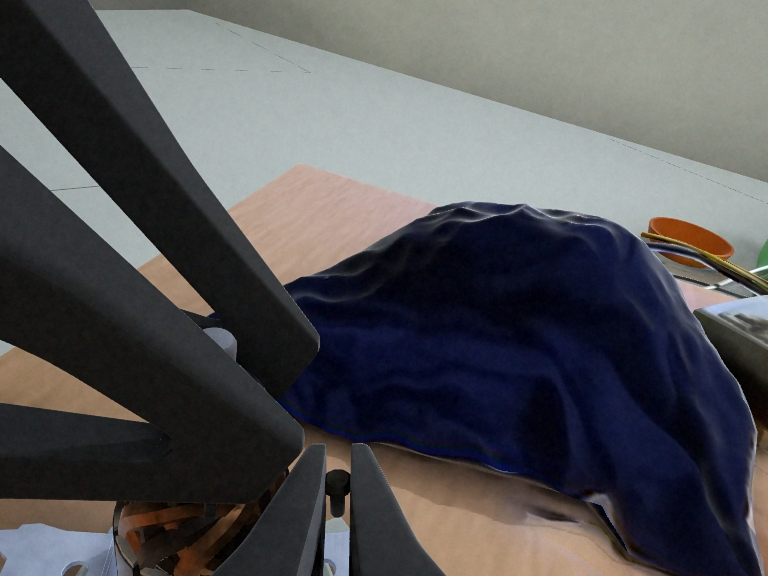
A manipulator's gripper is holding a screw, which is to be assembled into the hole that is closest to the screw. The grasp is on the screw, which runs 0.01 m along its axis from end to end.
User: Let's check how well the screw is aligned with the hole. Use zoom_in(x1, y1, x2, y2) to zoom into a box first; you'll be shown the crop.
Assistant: zoom_in(280, 426, 430, 576)
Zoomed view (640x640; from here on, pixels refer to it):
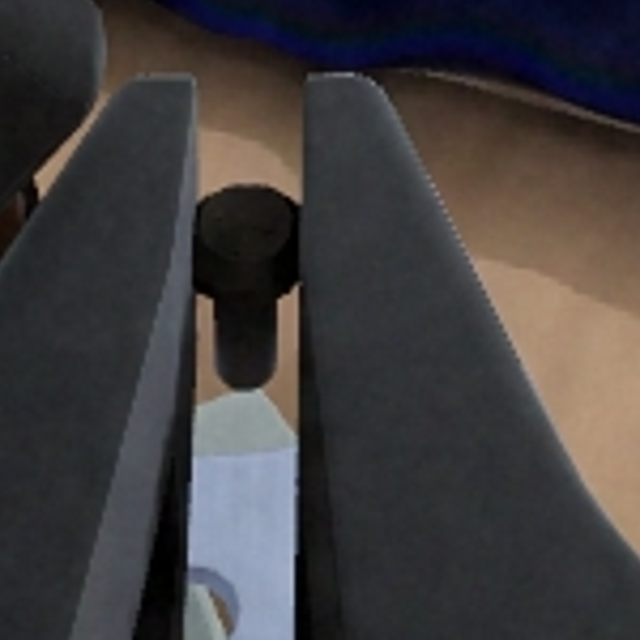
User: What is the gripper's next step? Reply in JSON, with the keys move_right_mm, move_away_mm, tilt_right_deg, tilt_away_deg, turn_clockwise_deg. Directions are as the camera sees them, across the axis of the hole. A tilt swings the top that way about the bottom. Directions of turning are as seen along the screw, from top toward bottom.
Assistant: {"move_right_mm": 0.0, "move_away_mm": -2.4, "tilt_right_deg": 8, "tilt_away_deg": 2, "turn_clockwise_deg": 0}
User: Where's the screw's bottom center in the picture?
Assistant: (246, 370)
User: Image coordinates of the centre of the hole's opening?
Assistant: (191, 608)
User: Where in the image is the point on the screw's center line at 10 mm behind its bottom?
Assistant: (245, 221)
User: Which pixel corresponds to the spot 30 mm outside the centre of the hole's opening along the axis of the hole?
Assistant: (290, 180)
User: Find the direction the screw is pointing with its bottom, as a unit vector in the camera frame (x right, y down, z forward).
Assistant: [-0.04, 0.84, 0.54]
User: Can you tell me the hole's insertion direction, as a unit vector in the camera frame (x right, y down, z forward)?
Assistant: [-0.19, 0.83, 0.52]
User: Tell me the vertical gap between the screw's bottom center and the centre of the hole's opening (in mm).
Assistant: 14.5
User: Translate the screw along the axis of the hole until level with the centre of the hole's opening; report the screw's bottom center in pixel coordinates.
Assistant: (201, 561)
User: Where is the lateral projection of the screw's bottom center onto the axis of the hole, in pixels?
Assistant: (236, 417)
